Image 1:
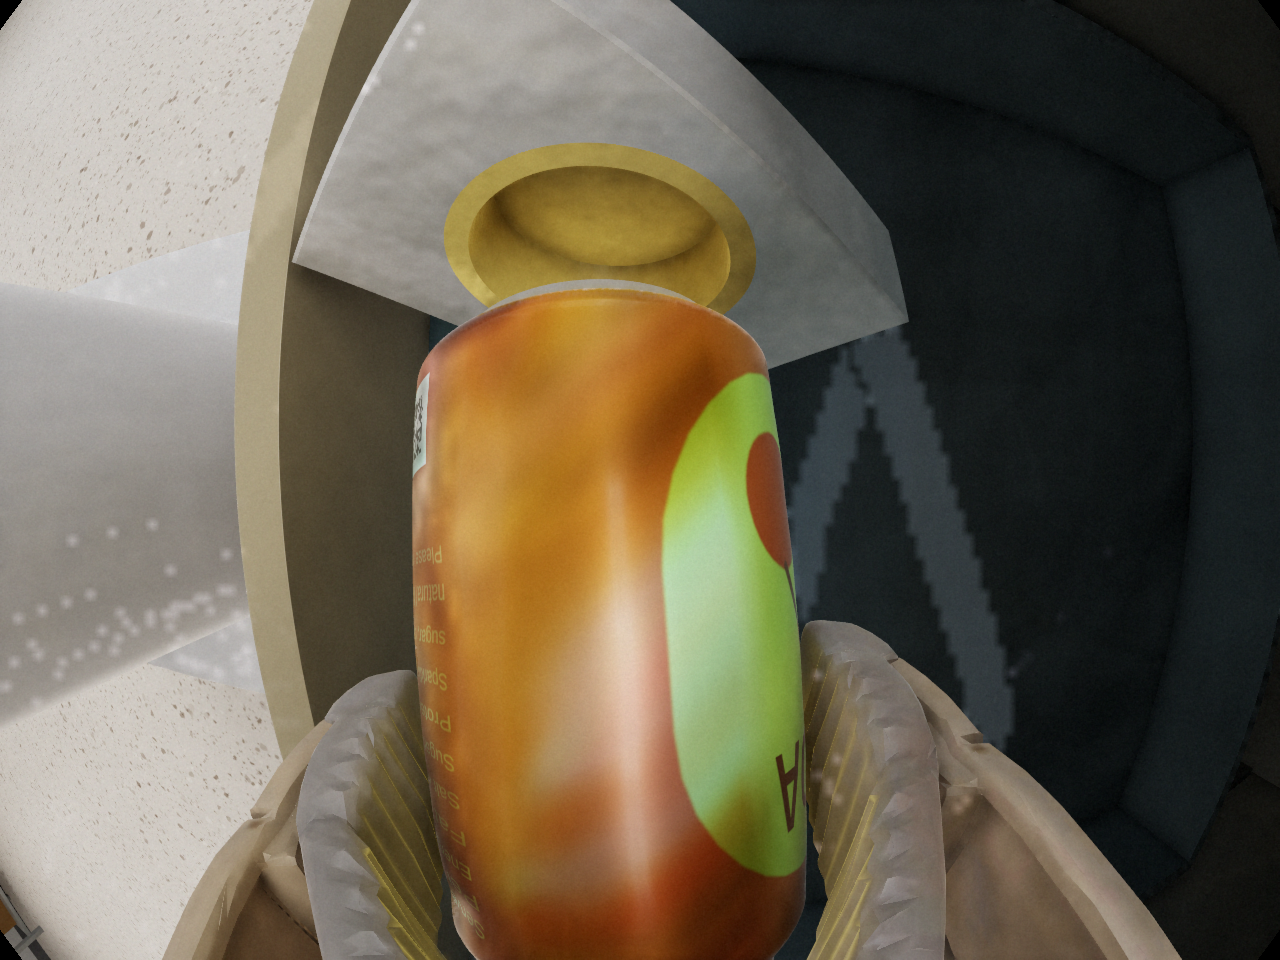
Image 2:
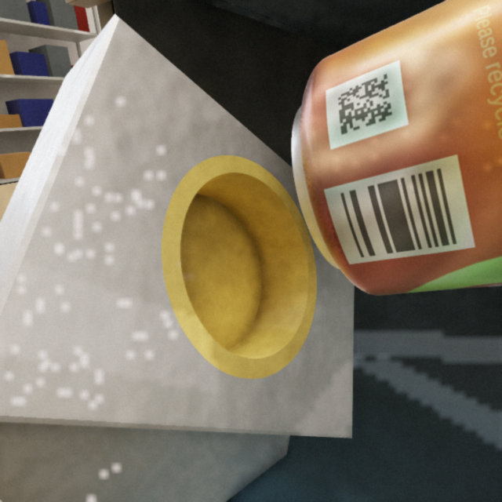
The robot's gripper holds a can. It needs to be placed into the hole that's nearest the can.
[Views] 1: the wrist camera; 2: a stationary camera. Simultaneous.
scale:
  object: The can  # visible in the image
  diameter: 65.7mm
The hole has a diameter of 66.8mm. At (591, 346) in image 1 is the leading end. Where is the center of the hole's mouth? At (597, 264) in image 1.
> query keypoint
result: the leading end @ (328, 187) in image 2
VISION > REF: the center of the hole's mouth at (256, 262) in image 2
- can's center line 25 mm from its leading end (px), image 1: (596, 470)
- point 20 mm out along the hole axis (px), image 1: (589, 329)
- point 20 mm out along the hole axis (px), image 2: (302, 252)
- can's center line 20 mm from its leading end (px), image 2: (399, 169)
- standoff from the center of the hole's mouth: 34.7 mm
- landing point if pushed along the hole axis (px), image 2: (244, 215)
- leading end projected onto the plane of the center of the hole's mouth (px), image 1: (607, 218)

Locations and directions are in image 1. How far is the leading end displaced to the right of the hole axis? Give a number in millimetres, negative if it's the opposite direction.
0.8

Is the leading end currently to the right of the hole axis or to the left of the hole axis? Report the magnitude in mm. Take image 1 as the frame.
right, 0.8 mm

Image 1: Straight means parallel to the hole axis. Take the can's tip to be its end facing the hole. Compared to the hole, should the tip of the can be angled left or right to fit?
Right.

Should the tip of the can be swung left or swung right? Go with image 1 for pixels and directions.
It should be swung right.

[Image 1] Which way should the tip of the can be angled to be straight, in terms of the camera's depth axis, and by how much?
Away from the camera, 3°

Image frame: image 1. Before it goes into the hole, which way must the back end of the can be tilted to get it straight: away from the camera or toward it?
The back end must be tilted 3° toward the camera.

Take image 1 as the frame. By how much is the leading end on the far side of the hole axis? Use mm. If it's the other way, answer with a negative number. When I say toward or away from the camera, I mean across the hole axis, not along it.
-17.4

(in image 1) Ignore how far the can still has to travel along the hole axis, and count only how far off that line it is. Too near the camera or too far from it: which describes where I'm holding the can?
Too near the camera.
